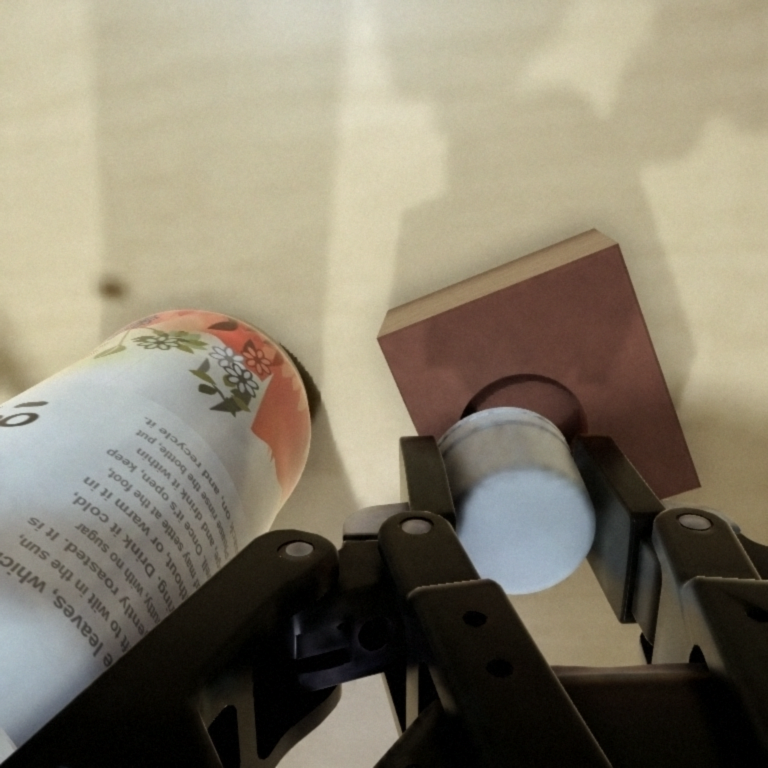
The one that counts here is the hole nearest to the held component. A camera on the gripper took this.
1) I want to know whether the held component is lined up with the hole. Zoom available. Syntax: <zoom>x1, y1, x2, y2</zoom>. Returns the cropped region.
<zoom>310, 230, 650, 570</zoom>
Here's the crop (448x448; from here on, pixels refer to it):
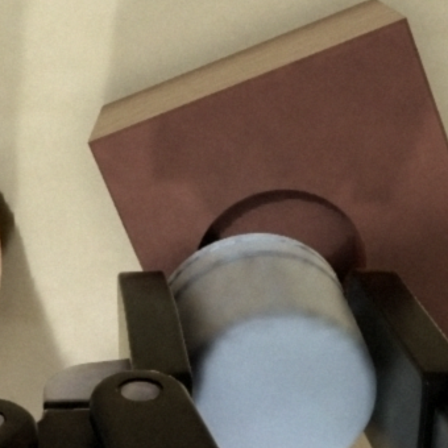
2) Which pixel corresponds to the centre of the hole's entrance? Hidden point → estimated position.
(279, 270)
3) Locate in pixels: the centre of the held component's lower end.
(248, 317)
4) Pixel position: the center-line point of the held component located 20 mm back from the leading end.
(270, 383)
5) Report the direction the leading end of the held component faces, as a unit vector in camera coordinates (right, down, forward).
[-0.03, -0.39, 0.92]
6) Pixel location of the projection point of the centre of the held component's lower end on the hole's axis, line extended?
(292, 328)
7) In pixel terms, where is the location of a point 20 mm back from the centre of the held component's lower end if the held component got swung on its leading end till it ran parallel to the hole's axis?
(255, 371)
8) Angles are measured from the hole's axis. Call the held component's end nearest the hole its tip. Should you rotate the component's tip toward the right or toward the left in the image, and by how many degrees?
Toward the right, 5.4°
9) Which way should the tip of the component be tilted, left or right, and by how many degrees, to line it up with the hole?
Right, 5.4 degrees
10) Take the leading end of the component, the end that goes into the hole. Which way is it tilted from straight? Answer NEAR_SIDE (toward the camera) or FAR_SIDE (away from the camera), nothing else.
NEAR_SIDE
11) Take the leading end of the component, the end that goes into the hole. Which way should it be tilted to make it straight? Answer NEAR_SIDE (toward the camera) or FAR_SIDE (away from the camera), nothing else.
FAR_SIDE
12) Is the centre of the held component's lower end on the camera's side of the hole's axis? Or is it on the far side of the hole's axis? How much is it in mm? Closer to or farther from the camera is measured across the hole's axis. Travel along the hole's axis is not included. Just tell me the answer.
camera's side, 3 mm
